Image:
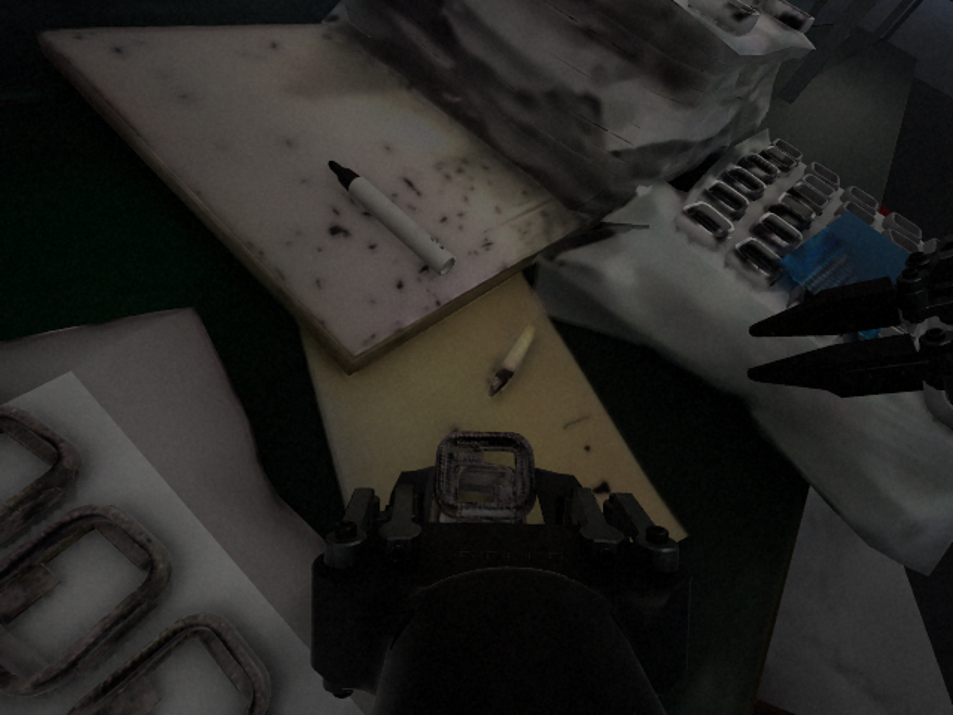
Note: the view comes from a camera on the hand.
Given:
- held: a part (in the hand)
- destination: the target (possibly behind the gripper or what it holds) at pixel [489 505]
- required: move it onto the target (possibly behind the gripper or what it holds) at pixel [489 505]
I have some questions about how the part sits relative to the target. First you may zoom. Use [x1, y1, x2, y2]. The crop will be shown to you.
[350, 370, 590, 610]
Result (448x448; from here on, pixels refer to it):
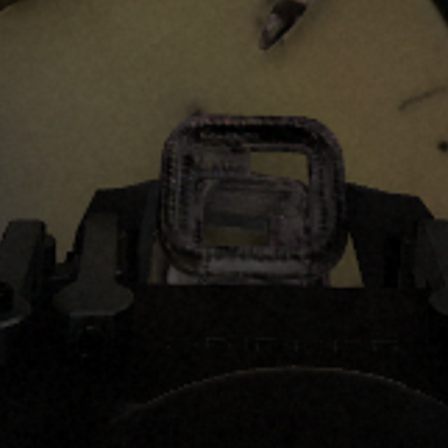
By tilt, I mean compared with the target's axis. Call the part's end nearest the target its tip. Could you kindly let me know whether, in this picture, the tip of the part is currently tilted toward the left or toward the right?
The tip is tilted toward the right.
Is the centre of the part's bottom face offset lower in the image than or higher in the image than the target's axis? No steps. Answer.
Higher
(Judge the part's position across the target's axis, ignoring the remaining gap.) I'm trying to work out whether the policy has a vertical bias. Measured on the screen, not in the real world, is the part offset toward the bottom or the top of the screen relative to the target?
Top
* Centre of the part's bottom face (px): (251, 202)
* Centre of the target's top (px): (261, 253)
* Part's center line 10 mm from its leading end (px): (253, 185)
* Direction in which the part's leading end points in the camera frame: [-0.03, 0.64, 0.77]
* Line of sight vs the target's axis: 27°
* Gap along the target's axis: 10.8 mm
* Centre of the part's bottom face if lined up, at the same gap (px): (274, 239)
